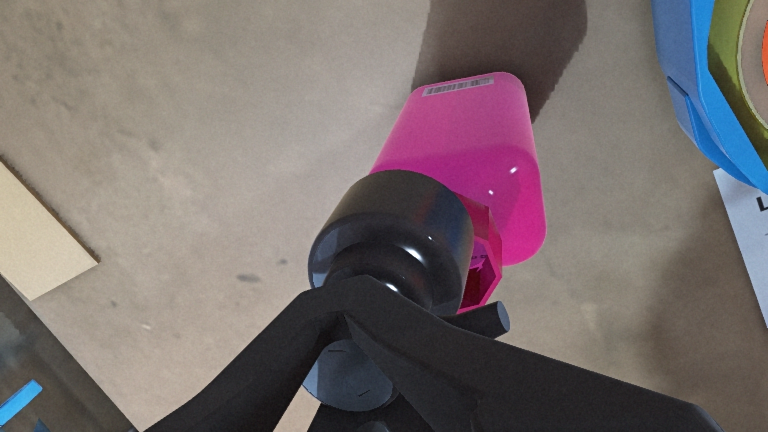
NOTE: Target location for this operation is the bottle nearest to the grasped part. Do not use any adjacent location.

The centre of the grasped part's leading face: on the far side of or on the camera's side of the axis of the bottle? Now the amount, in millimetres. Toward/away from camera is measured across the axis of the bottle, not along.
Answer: 12.5 mm to the camera's side

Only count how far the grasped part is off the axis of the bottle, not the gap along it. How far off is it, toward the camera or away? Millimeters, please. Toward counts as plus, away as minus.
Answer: +12.5 mm

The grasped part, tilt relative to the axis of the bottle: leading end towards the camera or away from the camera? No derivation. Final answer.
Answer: towards

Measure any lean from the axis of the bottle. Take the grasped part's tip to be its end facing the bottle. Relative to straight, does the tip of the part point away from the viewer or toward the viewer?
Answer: toward

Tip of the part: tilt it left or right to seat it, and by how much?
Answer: Left by 4.2°

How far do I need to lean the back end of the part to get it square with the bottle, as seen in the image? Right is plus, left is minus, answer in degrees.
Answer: 4.2°

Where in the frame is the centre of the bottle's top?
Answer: (445, 272)

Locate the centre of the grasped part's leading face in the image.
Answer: (403, 233)

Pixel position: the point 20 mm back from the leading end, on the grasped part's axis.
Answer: (383, 280)

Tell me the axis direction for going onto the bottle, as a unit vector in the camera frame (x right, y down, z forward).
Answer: [0.17, -0.46, 0.87]

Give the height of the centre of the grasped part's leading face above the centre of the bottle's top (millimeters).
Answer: 5.6

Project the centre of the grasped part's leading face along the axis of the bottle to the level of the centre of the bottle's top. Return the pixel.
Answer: (406, 222)

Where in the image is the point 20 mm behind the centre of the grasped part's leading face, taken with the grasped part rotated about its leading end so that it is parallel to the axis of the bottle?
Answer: (390, 278)
